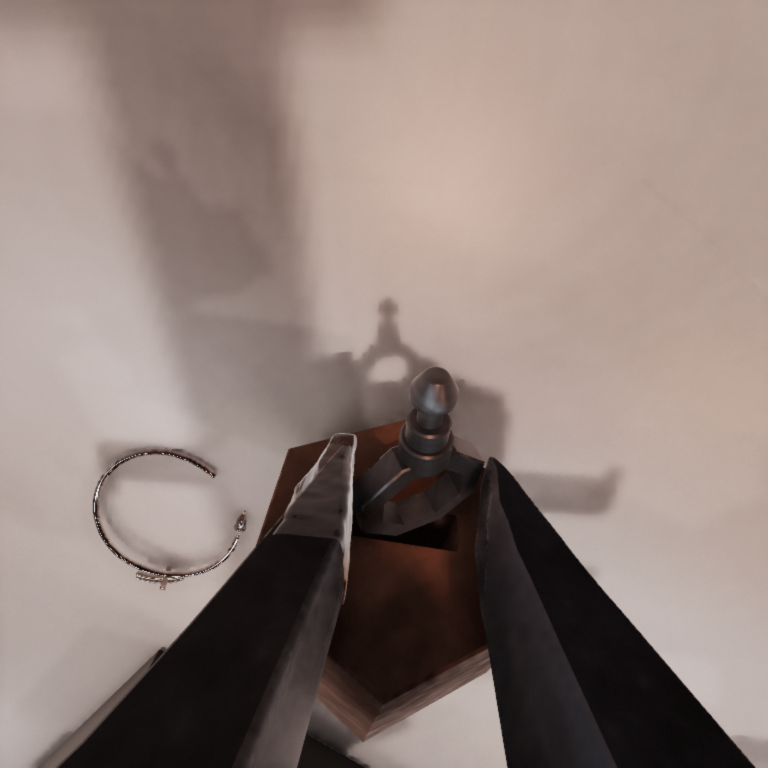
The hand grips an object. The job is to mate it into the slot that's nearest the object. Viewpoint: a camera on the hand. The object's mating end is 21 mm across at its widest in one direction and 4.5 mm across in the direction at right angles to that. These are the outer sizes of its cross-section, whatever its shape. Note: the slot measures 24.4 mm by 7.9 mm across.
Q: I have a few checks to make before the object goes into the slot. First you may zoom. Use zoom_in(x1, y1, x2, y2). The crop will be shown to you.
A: zoom_in(190, 310, 530, 650)
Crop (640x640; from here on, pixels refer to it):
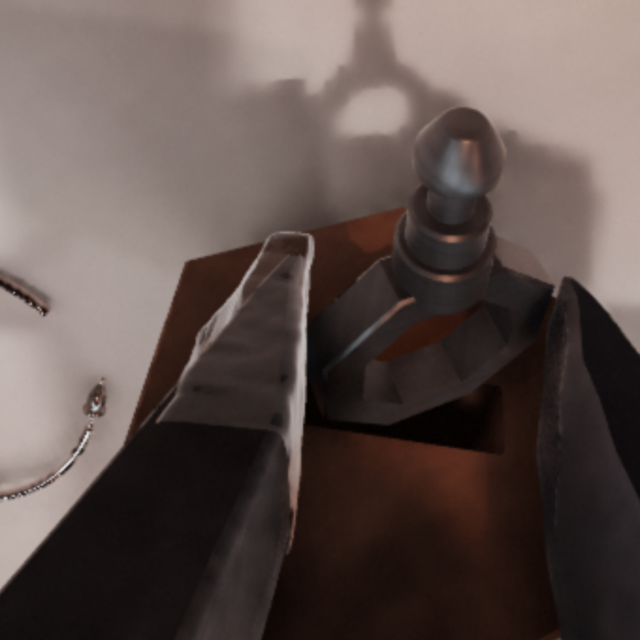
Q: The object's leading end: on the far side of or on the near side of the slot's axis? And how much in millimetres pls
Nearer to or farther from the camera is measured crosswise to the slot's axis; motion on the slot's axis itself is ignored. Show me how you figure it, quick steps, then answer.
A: Leading end at (419, 389), slot at (388, 402)
Gap along the axis ≈ 7.5 mm
Pushed straight in, it lands at (406, 429)
Its miss has a component of 19.5 px to the near side
Scale that way ≈ 8.67 px/mm
Offset = 19.5 / 8.67 = 2.2 mm
So: 2.2 mm to the near side
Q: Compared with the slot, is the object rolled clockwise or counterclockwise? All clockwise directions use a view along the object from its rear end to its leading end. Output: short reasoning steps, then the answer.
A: Across its leading end, its midline runs from (363, 410) to (473, 369)
Matched to the slot, that would run from (358, 383) to (480, 395)
So it's rolled about 28° counterclockwise
So: counterclockwise
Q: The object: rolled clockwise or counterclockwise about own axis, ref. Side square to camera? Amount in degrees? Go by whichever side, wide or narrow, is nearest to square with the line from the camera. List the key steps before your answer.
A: Across its leading end, its midline runs from (363, 410) to (473, 369)
Square to the camera, that would run from (359, 377) to (480, 402)
So it's rolled about 34° counterclockwise
So: 34° counterclockwise
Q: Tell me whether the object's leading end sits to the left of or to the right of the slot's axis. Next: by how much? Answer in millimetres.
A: 2.5 mm right
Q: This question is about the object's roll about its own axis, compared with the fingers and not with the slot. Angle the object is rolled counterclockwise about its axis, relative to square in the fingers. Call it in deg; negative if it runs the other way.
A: 26
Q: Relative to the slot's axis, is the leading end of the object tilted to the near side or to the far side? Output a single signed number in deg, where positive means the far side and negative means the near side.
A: 7
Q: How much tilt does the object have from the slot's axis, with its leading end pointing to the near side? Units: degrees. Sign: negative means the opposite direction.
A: -7
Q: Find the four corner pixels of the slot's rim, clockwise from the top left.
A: (279, 351), (502, 386), (505, 455), (266, 418)
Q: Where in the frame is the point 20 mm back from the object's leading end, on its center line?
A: (439, 270)
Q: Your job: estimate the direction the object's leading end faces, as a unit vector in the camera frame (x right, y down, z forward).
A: [-0.03, 0.69, 0.72]
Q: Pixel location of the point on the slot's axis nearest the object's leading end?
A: (400, 361)
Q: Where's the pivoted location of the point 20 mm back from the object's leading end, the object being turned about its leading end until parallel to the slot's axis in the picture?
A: (464, 254)
